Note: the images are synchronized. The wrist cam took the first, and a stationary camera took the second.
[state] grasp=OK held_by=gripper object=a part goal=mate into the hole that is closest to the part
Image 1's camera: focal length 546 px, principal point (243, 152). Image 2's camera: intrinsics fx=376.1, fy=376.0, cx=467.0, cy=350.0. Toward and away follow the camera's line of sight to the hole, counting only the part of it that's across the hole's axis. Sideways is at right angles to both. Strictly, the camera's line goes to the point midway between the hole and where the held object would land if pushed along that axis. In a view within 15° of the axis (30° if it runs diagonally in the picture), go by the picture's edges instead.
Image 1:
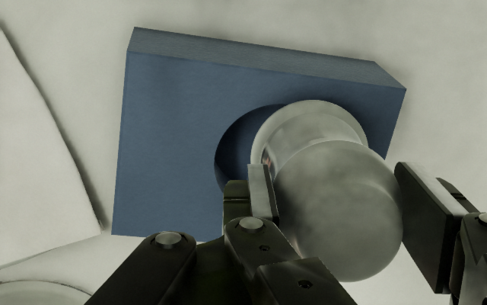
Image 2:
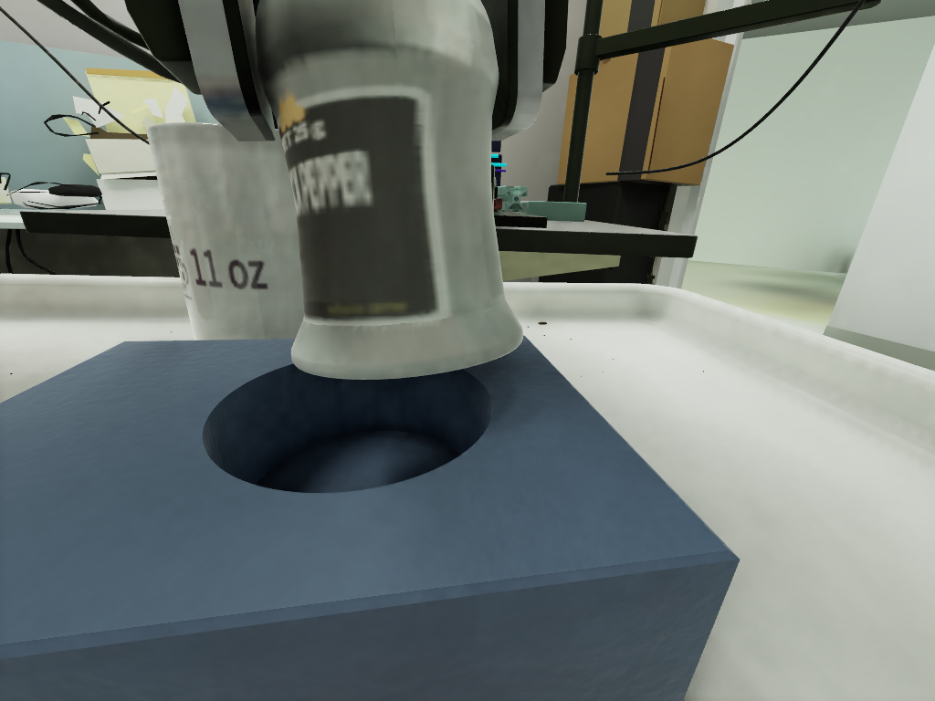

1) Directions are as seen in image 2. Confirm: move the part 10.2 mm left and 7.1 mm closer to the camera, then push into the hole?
Not yet. Tilt the part's tail end 5° right and 8° closer to the camera, pivoting on its leading end. Then make that move, and guide it straight in.
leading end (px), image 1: (309, 157)
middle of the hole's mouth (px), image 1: (276, 163)
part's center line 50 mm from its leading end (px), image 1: (336, 208)
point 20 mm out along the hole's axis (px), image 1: (285, 187)
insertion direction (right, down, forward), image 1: [-0.11, -0.42, 0.90]
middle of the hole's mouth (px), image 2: (361, 399)
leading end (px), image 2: (412, 345)
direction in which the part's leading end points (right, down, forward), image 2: [0.07, 0.97, 0.24]
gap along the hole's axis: 7.9 mm
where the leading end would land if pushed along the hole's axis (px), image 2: (412, 380)
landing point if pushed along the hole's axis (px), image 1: (304, 148)
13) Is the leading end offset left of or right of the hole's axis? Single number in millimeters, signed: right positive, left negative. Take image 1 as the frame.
12.4
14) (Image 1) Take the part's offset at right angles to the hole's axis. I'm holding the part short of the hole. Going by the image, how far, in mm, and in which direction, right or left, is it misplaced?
12.4 mm, right
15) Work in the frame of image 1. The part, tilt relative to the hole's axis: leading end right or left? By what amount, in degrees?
0°
